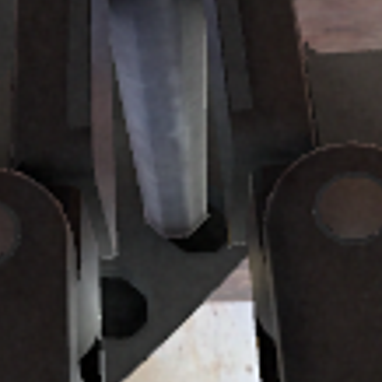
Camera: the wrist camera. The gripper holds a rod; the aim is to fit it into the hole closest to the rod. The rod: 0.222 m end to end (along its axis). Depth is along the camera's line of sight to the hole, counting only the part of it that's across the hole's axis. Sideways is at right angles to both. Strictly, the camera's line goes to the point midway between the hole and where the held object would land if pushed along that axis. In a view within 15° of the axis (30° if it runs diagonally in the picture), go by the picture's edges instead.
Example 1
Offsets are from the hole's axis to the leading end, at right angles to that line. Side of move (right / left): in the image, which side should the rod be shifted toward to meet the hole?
Right
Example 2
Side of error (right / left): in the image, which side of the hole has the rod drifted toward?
Left
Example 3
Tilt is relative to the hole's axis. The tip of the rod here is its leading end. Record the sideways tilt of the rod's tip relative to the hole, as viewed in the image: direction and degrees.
Right, 7°
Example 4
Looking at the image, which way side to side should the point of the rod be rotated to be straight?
Left
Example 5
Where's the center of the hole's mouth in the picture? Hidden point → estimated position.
(198, 218)
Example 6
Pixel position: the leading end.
(175, 210)
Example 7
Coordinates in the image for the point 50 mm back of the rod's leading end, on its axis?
(167, 130)
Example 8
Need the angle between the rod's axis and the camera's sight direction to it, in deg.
15°
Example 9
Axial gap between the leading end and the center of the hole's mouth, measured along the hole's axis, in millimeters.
Can't tell exactly from this far: about 0 to 12 mm. A closer look would settle it.
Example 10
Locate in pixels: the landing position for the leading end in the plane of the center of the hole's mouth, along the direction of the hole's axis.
(173, 214)
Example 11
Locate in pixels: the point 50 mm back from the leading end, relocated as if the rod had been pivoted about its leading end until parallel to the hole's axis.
(212, 131)
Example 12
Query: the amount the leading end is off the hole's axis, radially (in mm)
5 mm
